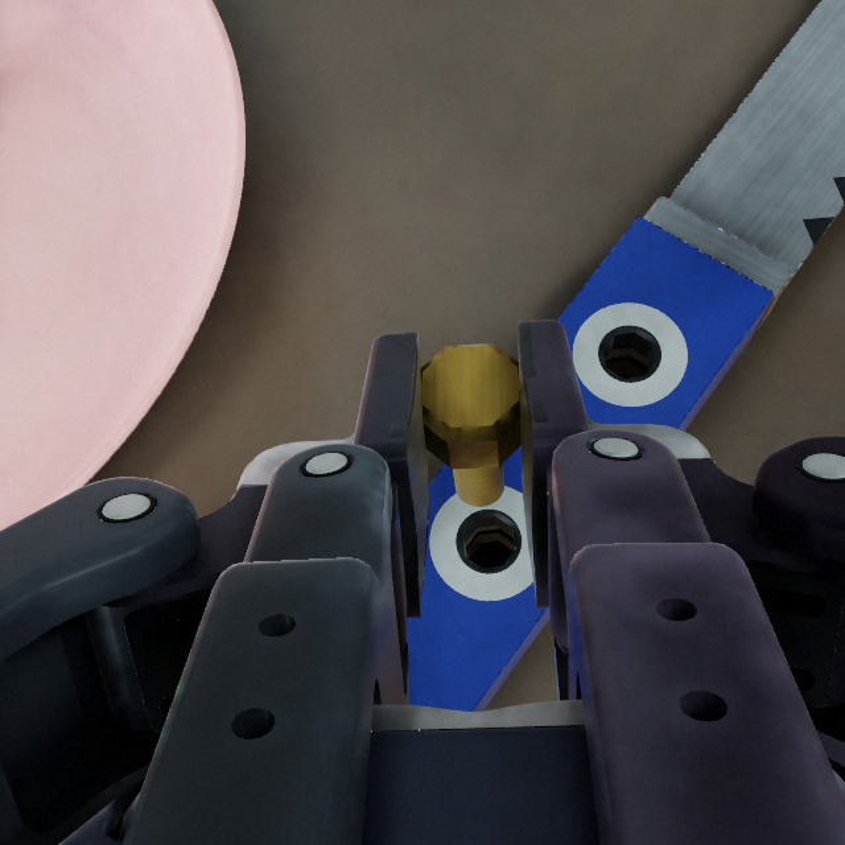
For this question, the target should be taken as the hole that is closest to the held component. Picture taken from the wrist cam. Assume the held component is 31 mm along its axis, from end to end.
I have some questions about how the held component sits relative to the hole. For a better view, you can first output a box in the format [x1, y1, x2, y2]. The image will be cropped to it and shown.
[390, 420, 620, 650]
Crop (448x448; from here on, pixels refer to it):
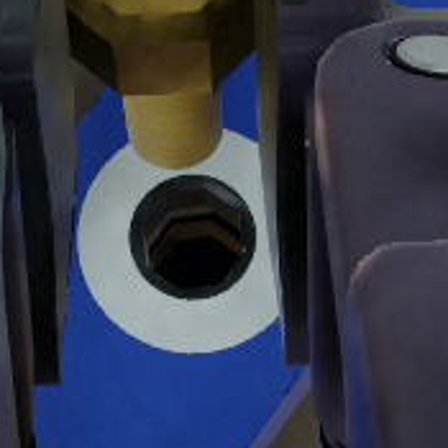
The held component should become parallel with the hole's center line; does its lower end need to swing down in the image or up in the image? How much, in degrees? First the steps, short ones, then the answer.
Lower end at (176, 137)
20 mm back along its center line: (164, 13)
If it were straight, that would be at (164, 66)
The difference has a component of 54.6 px up in the image
At about 12.83 px/mm, that's 54.6 / 12.83 = 4.3 mm
Its back end leans asin(4.3 / 20) = 12° that way, so its lower end points down in the image
So: up, 12°
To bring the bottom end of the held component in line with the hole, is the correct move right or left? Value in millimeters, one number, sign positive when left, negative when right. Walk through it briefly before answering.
Lower end at (176, 137), hole at (191, 235)
Gap along the axis ≈ 15.2 mm
Pushed straight in, it lands at (183, 181)
Its miss has a component of 6.9 px left
Scale that way ≈ 10.95 px/mm
Offset = 6.9 / 10.95 = 0.6 mm
So: -0.6
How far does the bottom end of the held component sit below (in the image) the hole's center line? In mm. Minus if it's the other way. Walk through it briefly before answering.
Lower end at (176, 137), hole at (191, 235)
Gap along the axis ≈ 15.2 mm
Pushed straight in, it lands at (183, 181)
Its miss has a component of 55.0 px up in the image
Scale that way ≈ 10.78 px/mm
Offset = 55.0 / 10.78 = 5.1 mm
So: -5.1
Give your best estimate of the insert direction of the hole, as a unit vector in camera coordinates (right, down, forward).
[0.10, 0.33, 0.94]
